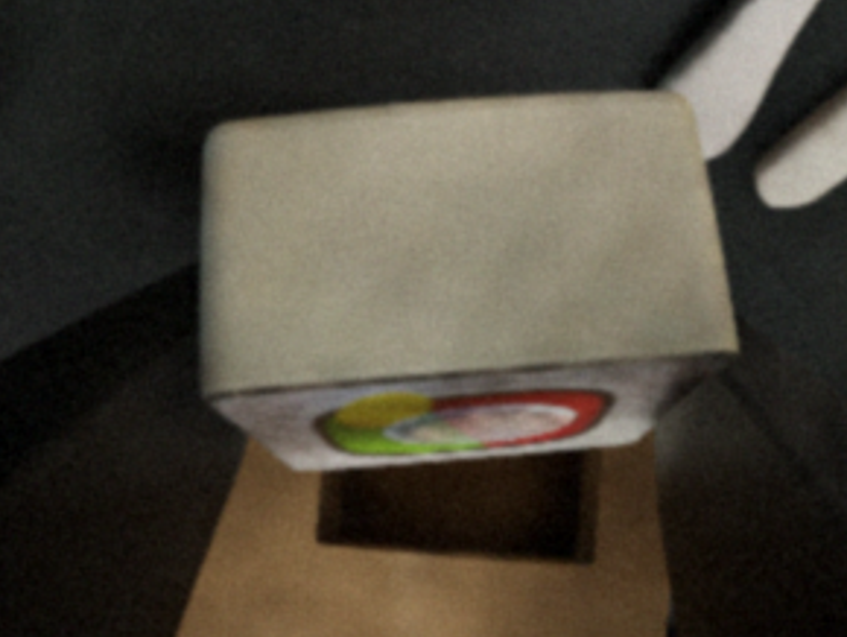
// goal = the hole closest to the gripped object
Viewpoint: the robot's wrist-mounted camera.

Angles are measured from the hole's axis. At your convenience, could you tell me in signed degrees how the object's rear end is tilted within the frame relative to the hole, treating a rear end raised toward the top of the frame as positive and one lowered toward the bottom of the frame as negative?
+5°

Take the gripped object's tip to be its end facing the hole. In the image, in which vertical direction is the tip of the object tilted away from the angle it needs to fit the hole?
Down

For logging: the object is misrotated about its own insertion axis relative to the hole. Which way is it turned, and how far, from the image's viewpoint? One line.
counterclockwise 9 degrees

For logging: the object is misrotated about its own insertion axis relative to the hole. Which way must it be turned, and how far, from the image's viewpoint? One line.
clockwise 9 degrees

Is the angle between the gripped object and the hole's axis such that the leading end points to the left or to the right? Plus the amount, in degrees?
0 degrees

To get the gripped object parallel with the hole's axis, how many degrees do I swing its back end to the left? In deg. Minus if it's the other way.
0

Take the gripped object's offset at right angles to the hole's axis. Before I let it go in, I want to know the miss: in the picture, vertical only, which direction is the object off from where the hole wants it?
Up

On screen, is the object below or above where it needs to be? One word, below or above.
above

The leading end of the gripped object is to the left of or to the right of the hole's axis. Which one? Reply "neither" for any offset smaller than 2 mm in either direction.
neither

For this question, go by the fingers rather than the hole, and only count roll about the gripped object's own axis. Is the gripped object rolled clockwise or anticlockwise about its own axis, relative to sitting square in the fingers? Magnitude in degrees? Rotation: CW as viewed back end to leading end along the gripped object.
Anticlockwise, 10 degrees

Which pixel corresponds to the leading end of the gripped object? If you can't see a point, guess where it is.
(456, 360)

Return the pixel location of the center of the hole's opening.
(461, 472)

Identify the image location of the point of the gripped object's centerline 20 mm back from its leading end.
(455, 301)

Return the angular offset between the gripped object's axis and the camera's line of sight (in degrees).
15 degrees

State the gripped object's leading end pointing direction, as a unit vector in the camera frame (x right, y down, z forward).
[-0.01, 0.21, 0.98]

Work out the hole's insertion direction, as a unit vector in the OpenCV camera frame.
[0.00, 0.13, 0.99]

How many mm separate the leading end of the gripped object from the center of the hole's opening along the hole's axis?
Unclear when looking along the axis: probably 17 to 30 mm. A look from the side would help.

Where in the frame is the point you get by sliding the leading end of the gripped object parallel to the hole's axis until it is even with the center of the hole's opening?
(459, 395)
